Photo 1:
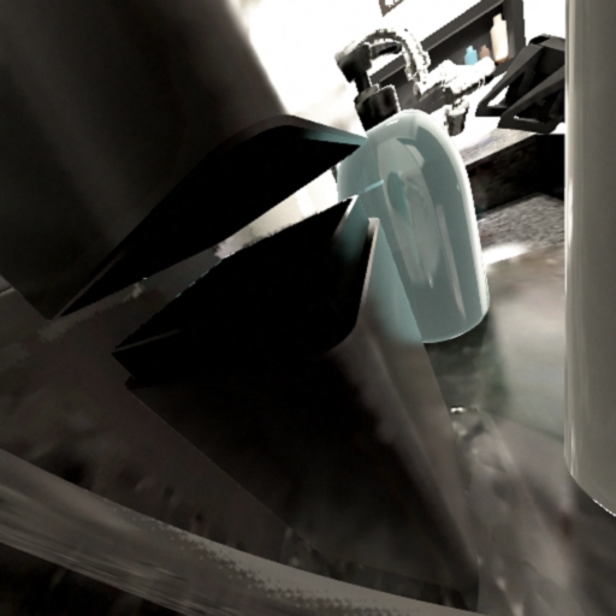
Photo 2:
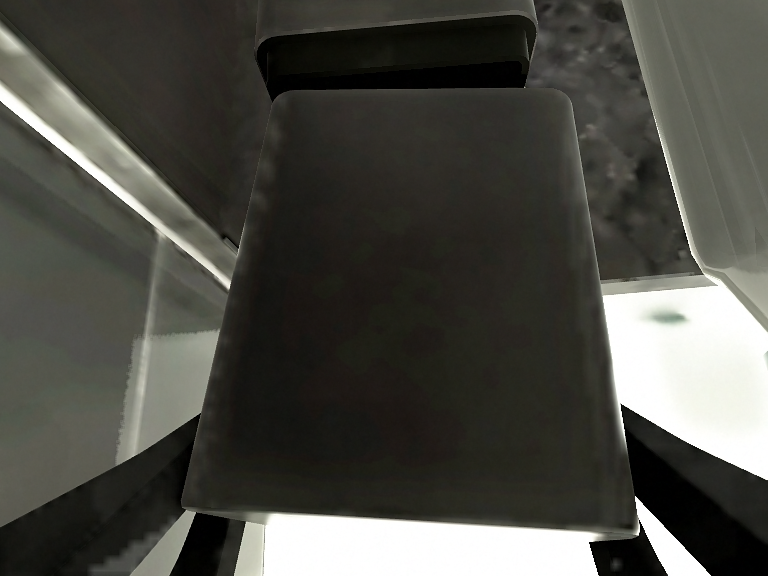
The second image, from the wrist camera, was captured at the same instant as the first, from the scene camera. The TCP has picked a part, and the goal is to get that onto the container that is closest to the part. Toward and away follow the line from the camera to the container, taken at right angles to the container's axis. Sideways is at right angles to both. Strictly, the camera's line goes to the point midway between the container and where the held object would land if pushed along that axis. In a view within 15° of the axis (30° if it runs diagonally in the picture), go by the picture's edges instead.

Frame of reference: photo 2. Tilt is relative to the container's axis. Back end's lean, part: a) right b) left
b

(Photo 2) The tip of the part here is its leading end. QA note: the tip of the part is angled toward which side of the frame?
Right

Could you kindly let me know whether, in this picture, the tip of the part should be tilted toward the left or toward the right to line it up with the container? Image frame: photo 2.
The tip should be tilted toward the left.

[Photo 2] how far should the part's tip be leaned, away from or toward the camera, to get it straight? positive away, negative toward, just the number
-6°

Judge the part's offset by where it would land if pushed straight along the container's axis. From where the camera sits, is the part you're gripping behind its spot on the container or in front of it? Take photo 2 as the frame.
Behind

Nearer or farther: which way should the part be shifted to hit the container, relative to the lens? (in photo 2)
Nearer

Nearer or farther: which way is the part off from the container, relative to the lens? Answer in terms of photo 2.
Farther

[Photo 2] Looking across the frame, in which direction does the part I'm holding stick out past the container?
To the right.

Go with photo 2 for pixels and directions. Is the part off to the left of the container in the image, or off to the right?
It's off to the right.

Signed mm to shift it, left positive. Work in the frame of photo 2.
4.1 mm
